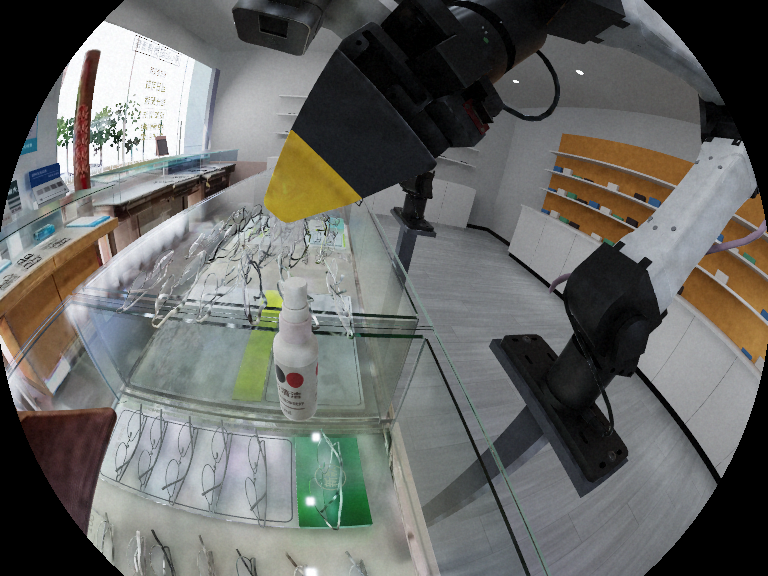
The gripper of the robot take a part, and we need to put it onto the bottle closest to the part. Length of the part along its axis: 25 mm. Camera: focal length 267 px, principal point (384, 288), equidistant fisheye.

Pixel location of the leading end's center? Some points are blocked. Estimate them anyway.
(287, 249)
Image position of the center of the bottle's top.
(295, 282)
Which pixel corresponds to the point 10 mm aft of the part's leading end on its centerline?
(286, 229)
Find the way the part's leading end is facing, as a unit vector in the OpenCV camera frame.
[-0.07, 0.91, 0.41]
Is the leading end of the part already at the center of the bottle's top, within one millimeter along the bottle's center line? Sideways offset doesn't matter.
No
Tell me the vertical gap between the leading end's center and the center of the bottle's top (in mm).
18.1 mm
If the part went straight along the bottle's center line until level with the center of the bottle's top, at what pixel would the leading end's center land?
(286, 281)
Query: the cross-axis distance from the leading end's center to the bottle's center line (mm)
4.7 mm
